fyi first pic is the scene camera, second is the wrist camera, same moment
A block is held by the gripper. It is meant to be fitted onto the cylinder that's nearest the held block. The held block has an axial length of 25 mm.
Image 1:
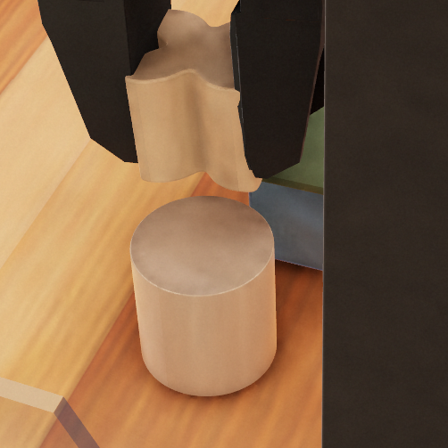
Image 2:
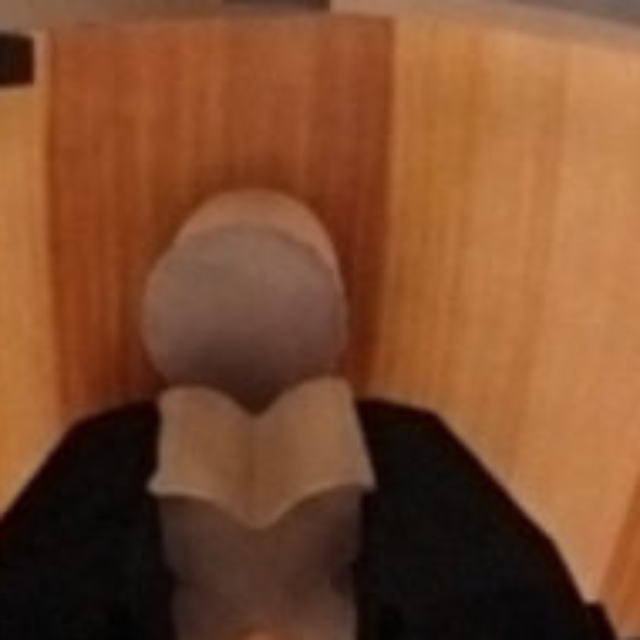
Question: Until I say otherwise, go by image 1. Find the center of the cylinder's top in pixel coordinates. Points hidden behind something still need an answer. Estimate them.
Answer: (201, 243)

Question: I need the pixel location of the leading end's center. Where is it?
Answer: (214, 150)

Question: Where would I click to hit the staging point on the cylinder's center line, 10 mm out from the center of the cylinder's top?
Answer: (199, 206)

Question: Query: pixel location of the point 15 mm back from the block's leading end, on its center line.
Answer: (207, 90)

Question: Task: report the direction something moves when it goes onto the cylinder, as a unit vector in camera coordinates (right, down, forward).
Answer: [0.07, 0.73, 0.69]

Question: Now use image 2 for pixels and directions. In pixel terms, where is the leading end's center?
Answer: (258, 463)

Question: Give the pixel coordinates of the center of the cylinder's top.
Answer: (243, 323)

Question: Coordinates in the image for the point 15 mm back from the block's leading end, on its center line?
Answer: (259, 528)

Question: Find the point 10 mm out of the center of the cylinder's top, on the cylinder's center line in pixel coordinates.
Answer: (238, 348)

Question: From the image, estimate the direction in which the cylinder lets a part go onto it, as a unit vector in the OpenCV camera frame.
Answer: [0.16, -0.41, 0.90]

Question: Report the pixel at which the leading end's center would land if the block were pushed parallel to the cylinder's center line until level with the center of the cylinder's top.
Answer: (261, 429)

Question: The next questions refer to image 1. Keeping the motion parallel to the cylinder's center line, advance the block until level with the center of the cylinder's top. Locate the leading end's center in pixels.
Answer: (216, 188)

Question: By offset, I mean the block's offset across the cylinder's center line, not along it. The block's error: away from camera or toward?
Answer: Away from the camera.

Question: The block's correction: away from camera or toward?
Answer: Toward the camera.

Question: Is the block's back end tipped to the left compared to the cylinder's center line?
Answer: yes

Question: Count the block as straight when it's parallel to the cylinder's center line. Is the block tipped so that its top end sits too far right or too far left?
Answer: left

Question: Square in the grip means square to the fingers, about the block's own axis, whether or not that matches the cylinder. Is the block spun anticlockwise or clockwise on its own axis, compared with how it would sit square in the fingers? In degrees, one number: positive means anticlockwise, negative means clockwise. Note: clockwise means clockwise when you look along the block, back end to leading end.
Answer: 0

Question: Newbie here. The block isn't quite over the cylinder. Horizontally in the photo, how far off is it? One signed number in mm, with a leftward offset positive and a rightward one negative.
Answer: -4 mm

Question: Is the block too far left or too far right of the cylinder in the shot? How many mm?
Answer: Right, 4 mm

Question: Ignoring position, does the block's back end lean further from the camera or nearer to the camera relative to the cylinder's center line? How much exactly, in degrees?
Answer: 3° further

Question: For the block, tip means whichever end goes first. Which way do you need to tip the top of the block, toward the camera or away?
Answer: toward

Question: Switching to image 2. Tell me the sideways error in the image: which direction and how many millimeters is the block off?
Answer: Right, 5 mm
